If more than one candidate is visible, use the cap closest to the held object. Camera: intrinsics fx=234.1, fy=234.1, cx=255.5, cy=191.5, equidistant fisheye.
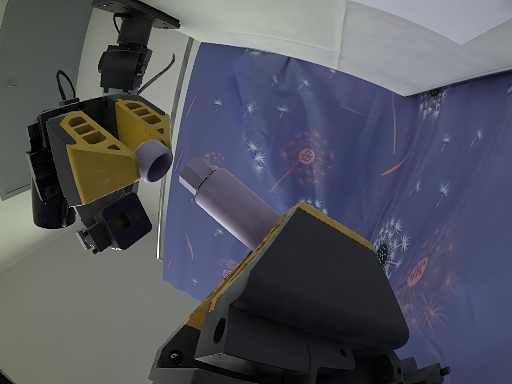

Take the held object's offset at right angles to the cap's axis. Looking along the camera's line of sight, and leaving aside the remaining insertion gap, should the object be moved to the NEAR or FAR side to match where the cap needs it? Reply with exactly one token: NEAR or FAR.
FAR

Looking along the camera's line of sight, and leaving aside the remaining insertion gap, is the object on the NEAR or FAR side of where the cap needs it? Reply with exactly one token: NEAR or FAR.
NEAR

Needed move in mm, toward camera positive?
-3 mm

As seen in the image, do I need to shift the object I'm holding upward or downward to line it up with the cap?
downward

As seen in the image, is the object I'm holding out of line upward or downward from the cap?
upward

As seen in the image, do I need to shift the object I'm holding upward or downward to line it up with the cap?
downward

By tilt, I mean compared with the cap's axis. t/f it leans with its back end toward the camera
false

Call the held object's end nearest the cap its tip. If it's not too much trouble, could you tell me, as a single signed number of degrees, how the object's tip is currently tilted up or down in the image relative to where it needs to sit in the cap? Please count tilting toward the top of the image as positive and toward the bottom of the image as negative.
+3.7°

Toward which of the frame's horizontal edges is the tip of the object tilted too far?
Toward the top edge

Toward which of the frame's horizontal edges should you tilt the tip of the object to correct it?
Toward the bottom edge
